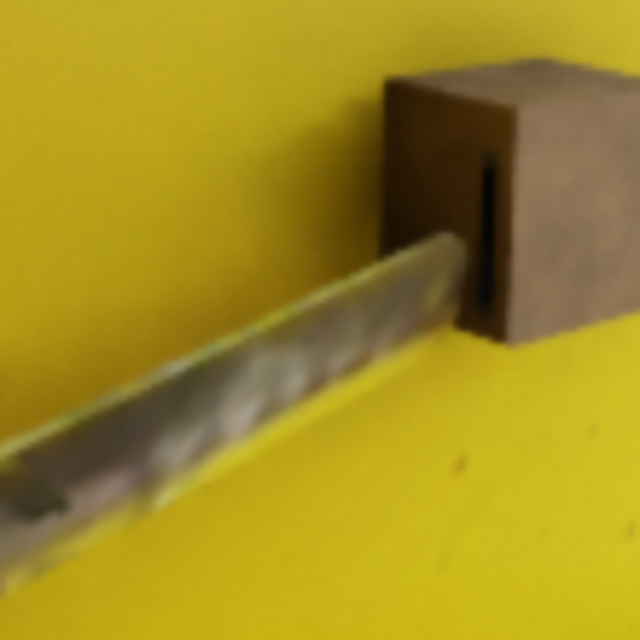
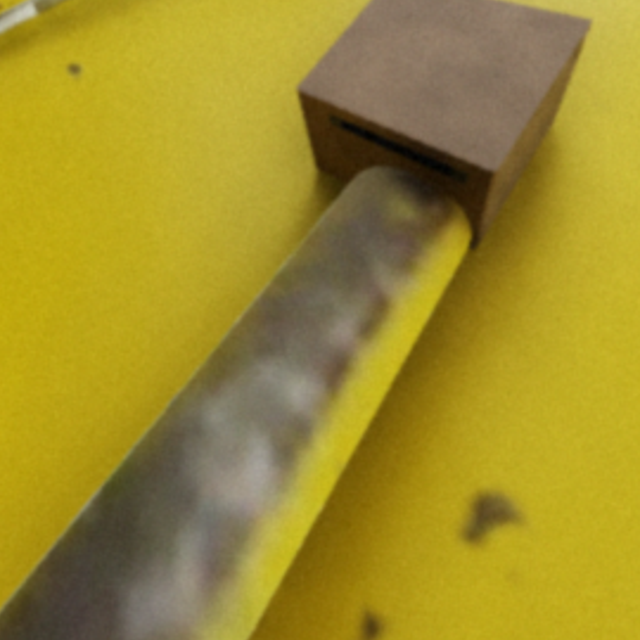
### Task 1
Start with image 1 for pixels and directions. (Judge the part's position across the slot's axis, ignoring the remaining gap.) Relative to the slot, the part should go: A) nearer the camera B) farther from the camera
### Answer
A

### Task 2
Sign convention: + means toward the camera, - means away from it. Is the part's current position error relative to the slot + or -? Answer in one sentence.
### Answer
The error is -.

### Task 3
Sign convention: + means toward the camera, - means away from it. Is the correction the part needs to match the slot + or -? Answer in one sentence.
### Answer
The correction is +.

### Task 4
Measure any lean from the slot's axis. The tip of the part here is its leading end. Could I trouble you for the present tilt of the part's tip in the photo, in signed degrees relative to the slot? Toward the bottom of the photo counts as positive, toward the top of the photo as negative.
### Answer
-8°

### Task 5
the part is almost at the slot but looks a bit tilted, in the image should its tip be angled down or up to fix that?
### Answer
its tip should be angled down.

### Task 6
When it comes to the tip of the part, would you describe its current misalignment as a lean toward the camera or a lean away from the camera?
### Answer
Away

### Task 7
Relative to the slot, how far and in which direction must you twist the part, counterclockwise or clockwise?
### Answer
Twist it 11° counterclockwise.

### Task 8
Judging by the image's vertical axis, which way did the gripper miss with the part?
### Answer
Down

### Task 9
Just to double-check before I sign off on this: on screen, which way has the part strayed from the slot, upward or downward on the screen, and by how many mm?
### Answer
Downward, 5.0 mm
